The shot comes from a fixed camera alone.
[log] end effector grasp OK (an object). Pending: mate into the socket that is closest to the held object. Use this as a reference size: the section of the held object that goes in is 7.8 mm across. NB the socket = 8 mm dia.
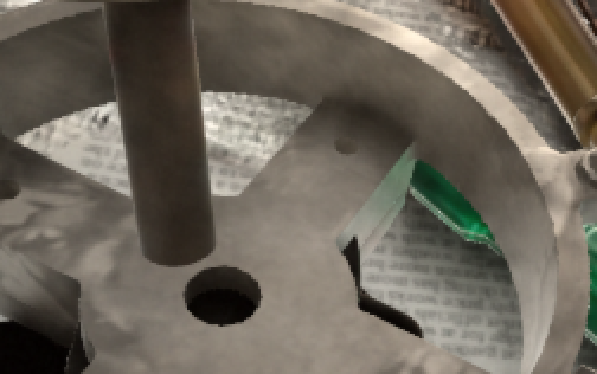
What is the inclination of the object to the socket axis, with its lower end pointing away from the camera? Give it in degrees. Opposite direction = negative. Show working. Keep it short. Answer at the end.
Lower end at [178, 243]
20 mm back along its center line: [157, 82]
If it were straight, that would be at [180, 111]
The difference has a component of 31.4 px farther from the camera
At about 7.44 px/mm, that's 31.4 / 7.44 = 4.2 mm
Its top leans asin(4.2 / 20) = 12° that way, so its lower end points closer to the camera
So: -12
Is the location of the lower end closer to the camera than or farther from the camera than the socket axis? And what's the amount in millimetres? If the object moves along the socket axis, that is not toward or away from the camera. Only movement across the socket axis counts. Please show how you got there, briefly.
Lower end at [178, 243], socket at [222, 295]
Gap along the axis ≈ 10.2 mm
Pushed straight in, it lands at [177, 300]
Its miss has a component of 5.9 px closer to the camera
Scale that way ≈ 7.17 px/mm
Offset = 5.9 / 7.17 = 0.8 mm
So: 0.8 mm closer
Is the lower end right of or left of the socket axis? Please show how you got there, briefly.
Lower end at [178, 243], socket at [222, 295]
Gap along the axis ≈ 10.2 mm
Pushed straight in, it lands at [177, 300]
Its miss has a component of 44.7 px left
Scale that way ≈ 9.38 px/mm
Offset = 44.7 / 9.38 = 4.8 mm
So: left
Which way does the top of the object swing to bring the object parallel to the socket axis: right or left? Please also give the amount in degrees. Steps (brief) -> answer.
Lower end at [178, 243]
20 mm back along its center line: [157, 82]
If it were straight, that would be at [180, 111]
The difference has a component of 24.7 px left
At about 11.05 px/mm, that's 24.7 / 11.05 = 2.2 mm
Its top leans asin(2.2 / 20) = 6° that way, so its lower end points right
So: 6° right
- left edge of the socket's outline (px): [184, 294]
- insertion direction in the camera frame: [-0.26, 0.63, 0.73]
